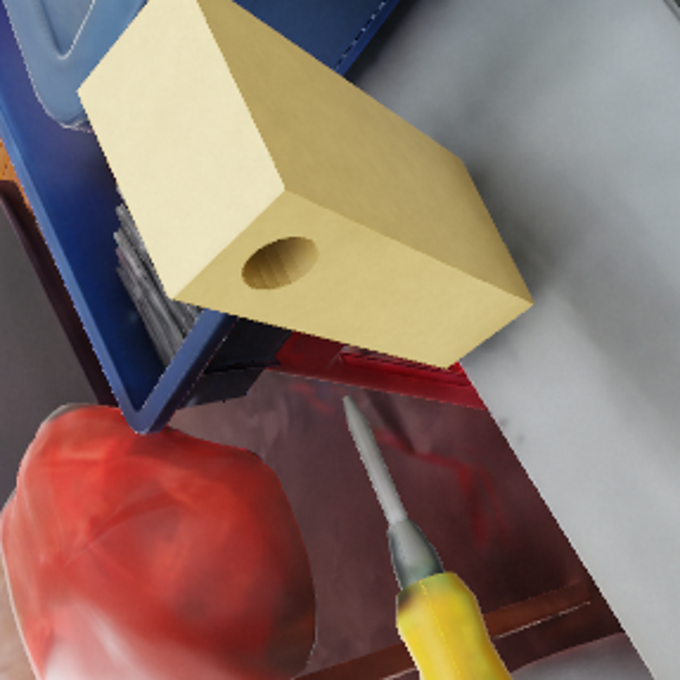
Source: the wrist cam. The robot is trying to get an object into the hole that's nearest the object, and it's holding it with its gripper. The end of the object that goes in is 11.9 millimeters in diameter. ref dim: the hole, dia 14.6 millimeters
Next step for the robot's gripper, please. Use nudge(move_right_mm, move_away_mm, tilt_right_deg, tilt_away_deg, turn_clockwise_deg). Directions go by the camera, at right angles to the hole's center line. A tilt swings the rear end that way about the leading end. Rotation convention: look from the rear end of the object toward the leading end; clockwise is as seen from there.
nudge(-0.6, -4.0, 2, 5, 0)
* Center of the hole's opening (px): (280, 264)
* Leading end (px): (347, 398)
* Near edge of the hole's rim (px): (270, 242)
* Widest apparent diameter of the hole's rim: 81 px
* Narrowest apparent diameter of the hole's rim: 46 px
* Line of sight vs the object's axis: 62 degrees
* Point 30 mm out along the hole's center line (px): (348, 409)
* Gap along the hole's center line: 26.4 mm
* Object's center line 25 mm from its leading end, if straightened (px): (404, 521)
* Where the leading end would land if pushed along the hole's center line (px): (289, 273)
